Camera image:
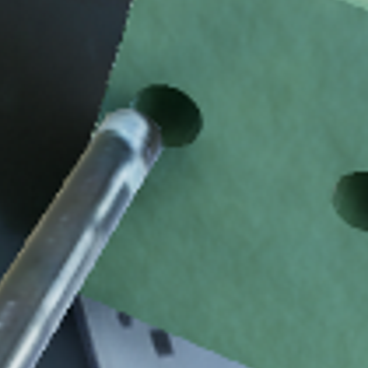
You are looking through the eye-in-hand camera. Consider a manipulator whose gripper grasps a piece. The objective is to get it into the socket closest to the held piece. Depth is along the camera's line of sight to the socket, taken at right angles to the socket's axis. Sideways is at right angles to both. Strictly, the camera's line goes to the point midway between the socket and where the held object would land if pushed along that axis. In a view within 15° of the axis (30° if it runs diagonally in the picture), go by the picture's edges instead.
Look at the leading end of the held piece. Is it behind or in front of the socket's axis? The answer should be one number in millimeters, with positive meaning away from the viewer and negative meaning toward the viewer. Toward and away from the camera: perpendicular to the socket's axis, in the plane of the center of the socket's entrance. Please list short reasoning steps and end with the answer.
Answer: Leading end at (133, 134), socket at (166, 116)
Gap along the axis ≈ 3.1 mm
Pushed straight in, it lands at (139, 124)
Its miss has a component of 20.1 px away from the viewer
Scale that way ≈ 4.46 px/mm
Offset = 20.1 / 4.46 = 4.5 mm
Answer: 4.5
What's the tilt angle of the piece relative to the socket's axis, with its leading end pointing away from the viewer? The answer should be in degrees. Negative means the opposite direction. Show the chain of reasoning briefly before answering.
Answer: Leading end at (133, 134)
50 mm back along its center line: (21, 316)
If it were straight, that would be at (21, 330)
The difference has a component of 11.5 px toward the viewer
At about 4.39 px/mm, that's 11.5 / 4.39 = 2.6 mm
Its back end leans asin(2.6 / 50) = 3° that way, so its leading end points away from the viewer
Answer: 3
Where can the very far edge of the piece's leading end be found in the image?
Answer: (120, 156)
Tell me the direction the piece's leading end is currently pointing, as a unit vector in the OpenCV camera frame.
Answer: [0.34, -0.60, 0.73]
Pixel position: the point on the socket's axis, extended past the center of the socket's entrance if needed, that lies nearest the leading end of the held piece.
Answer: (160, 126)
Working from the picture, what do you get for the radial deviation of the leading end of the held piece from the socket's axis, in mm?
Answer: 5.6 mm
